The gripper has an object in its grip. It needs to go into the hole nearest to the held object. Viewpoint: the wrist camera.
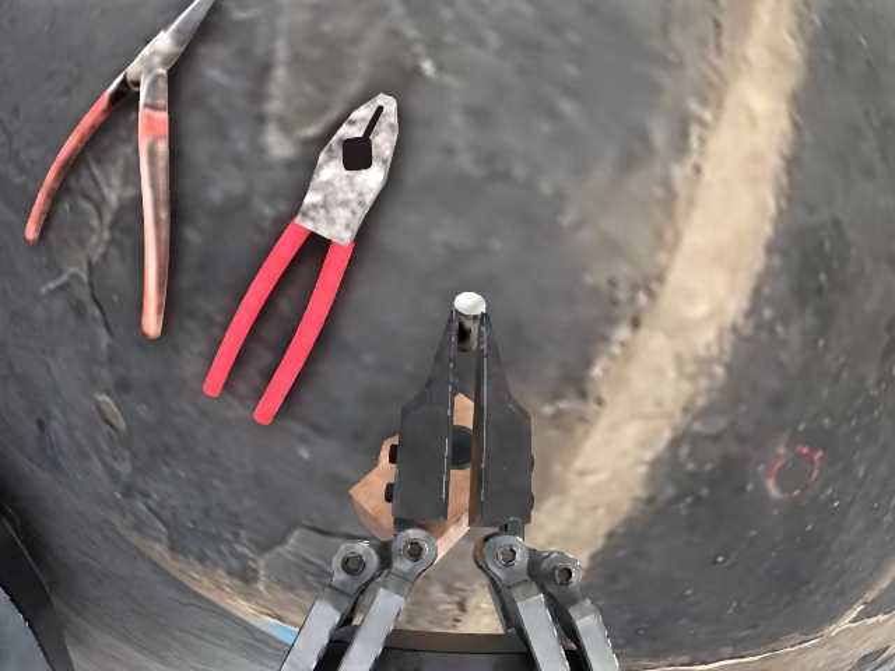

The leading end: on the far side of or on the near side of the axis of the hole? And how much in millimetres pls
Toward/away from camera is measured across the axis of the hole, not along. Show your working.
Leading end at (465, 341), hole at (457, 446)
Gap along the axis ≈ 33.1 mm
Pushed straight in, it lands at (458, 399)
Its miss has a component of 47.3 px to the far side
Scale that way ≈ 2.31 px/mm
Offset = 47.3 / 2.31 = 20.5 mm
Answer: far side, 20.5 mm
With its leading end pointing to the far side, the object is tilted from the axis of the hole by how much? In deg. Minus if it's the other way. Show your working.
Leading end at (465, 341)
10 mm back along its center line: (467, 320)
If it were straight, that would be at (467, 319)
The difference has a component of 1.5 px to the near side
At about 2.32 px/mm, that's 1.5 / 2.32 = 0.6 mm
Its rear end leans asin(0.6 / 10) = 3° that way, so its leading end points to the far side
Answer: 3
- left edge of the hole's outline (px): (436, 444)
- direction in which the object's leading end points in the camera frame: [-0.05, 0.63, 0.78]
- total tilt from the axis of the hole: 4°
